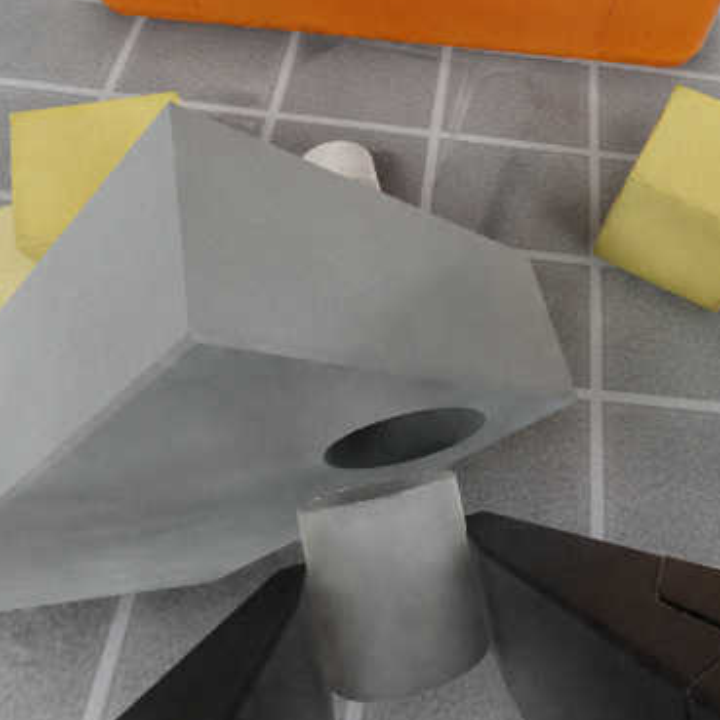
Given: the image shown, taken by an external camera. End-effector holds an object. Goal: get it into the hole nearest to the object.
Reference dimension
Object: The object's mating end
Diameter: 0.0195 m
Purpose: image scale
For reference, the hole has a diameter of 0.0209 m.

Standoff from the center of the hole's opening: 0.0051 m
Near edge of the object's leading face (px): (375, 499)
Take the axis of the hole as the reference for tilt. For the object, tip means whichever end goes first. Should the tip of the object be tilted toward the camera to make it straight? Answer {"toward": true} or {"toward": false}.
{"toward": false}
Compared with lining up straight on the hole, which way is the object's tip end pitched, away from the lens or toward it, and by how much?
Toward the lens, 19°
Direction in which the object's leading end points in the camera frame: [-0.20, -0.97, 0.11]
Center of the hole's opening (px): (406, 440)
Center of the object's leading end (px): (377, 488)
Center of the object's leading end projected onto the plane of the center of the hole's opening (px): (369, 449)
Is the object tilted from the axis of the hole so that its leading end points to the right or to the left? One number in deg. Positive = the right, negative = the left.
1
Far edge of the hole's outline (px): (409, 461)
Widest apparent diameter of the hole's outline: 168 px
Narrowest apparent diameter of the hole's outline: 46 px
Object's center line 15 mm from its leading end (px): (400, 613)
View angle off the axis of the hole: 74 degrees
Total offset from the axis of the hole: 0.0048 m
